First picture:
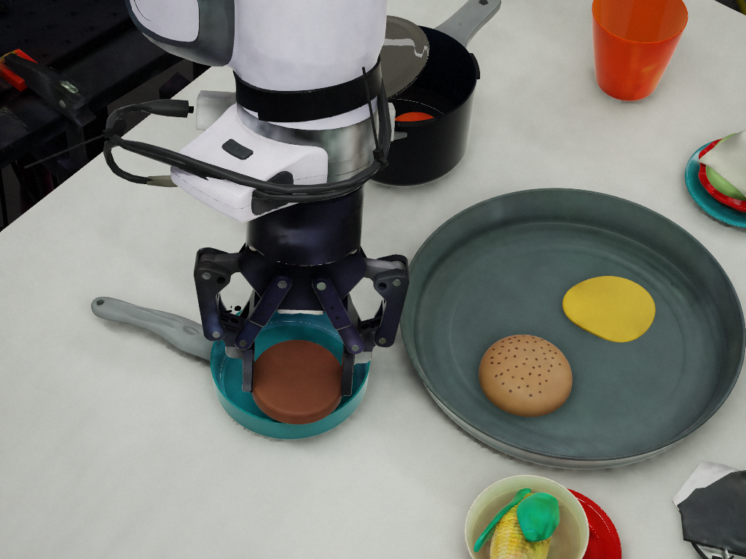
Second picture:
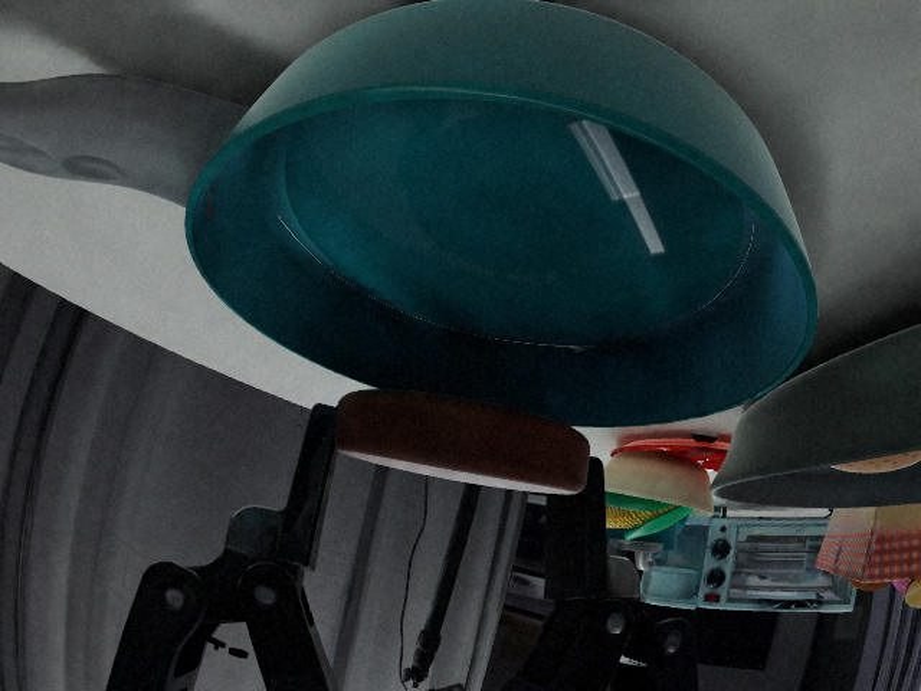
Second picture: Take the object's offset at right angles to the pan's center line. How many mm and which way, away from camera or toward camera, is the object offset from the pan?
32.5 mm away from the camera.

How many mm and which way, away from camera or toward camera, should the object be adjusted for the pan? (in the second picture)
32.5 mm toward the camera.

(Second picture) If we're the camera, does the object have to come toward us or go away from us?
toward us

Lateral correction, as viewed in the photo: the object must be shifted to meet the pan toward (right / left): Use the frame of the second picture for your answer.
Right

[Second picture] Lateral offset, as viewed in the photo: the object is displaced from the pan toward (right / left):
Left

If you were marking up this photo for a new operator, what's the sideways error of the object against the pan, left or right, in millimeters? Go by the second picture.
Left, 0.8 mm
